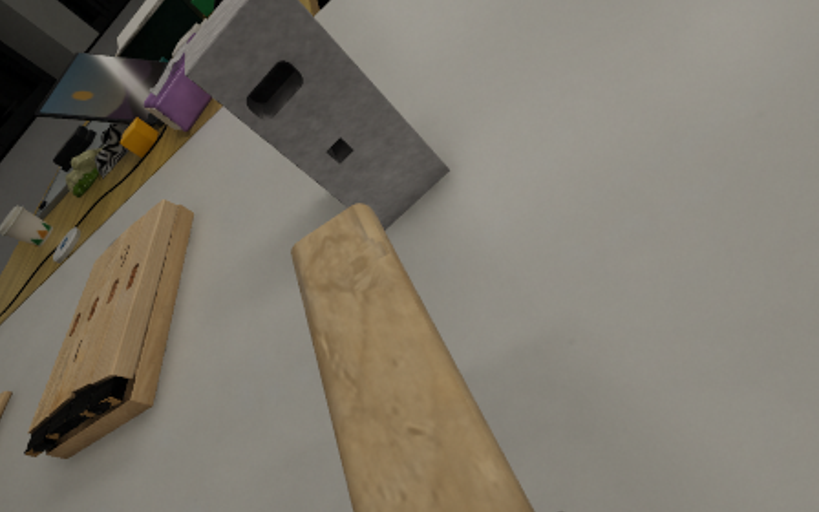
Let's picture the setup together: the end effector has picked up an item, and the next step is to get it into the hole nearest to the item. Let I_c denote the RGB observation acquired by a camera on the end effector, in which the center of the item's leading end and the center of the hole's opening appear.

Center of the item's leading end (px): (333,235)
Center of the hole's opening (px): (274,91)
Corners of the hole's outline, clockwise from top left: (283,55), (307,79), (266,124), (241,103)
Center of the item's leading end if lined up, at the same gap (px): (340,254)
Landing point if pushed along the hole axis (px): (269,77)

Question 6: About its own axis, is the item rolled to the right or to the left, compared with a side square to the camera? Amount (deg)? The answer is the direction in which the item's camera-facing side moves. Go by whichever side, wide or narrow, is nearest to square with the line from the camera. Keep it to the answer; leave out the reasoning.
Left, 16°

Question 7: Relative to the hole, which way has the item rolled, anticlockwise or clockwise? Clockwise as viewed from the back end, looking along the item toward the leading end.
Clockwise

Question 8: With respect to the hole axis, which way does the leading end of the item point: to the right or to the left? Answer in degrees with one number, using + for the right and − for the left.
1

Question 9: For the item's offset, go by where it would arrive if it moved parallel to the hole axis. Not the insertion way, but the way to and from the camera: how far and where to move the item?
6.7 mm farther from the camera

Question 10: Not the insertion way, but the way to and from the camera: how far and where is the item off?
6.7 mm too close to the camera

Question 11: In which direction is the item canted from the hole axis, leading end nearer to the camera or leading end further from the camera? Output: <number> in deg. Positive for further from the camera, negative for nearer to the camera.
1
